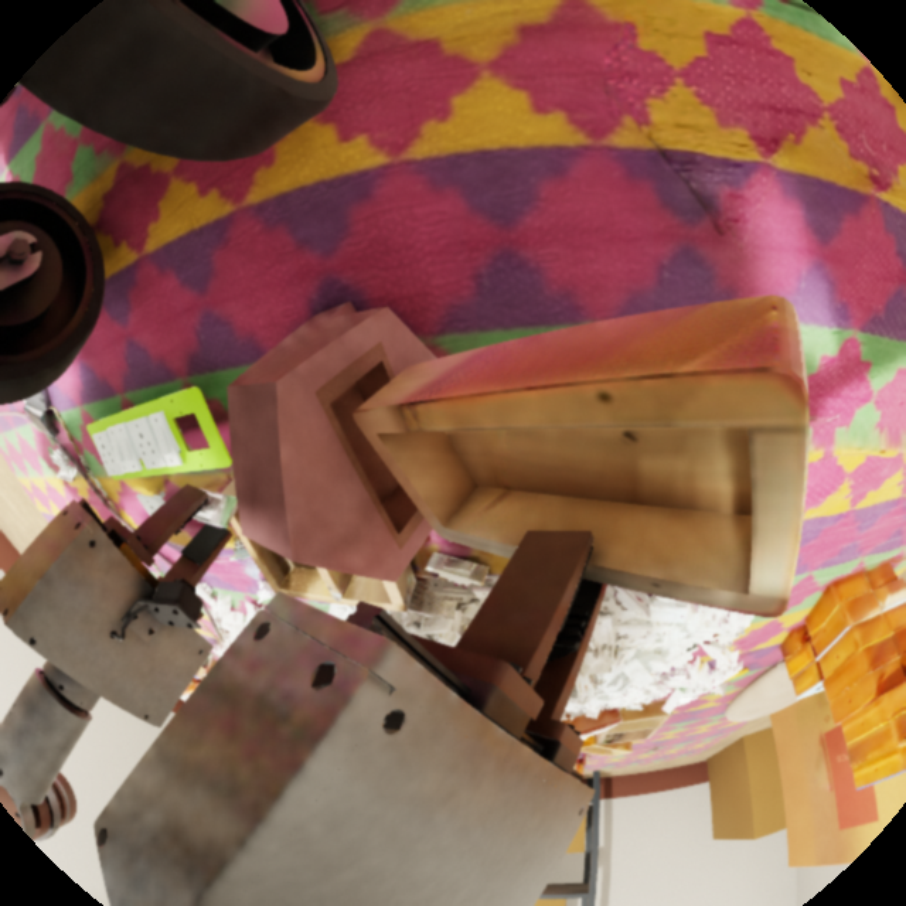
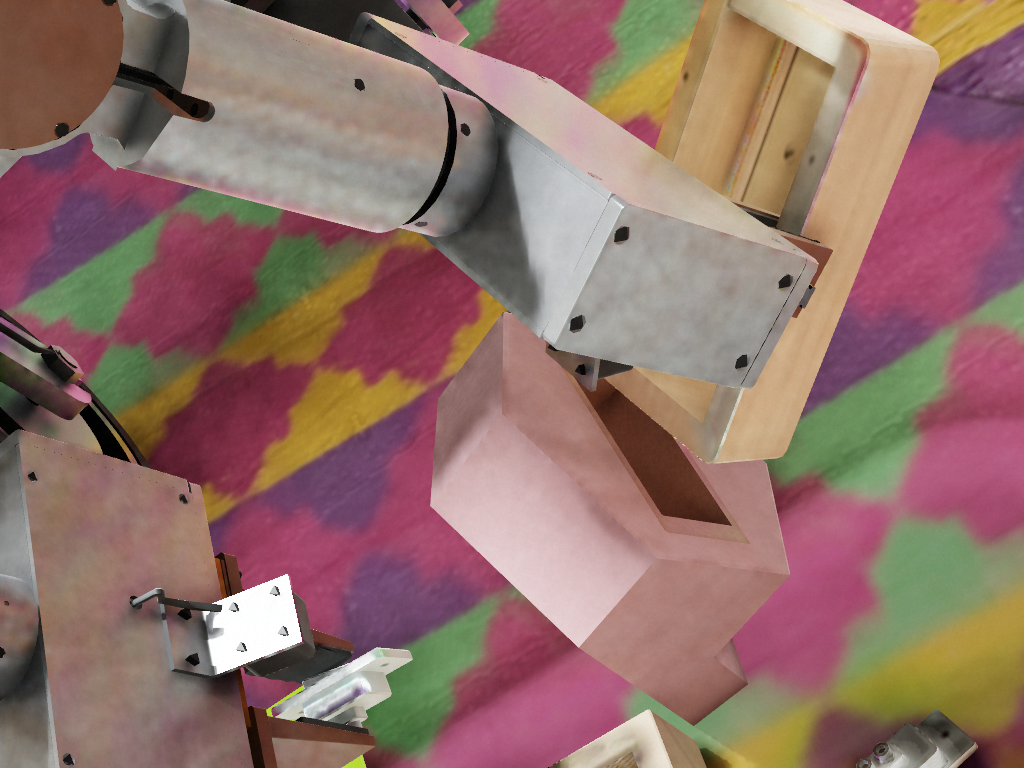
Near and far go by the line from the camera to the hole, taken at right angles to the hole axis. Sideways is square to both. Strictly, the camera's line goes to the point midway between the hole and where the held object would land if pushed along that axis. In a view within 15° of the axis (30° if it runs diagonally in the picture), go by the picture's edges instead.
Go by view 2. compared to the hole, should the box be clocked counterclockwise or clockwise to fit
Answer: clockwise

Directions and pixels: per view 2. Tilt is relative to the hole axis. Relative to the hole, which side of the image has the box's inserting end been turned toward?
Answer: Right

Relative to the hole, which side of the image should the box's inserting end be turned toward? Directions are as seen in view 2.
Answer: Left

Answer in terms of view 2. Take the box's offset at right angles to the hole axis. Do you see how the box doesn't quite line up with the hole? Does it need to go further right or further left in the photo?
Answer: It needs to go further left.

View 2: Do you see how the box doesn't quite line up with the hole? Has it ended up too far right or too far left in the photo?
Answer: It's ended up too far right.
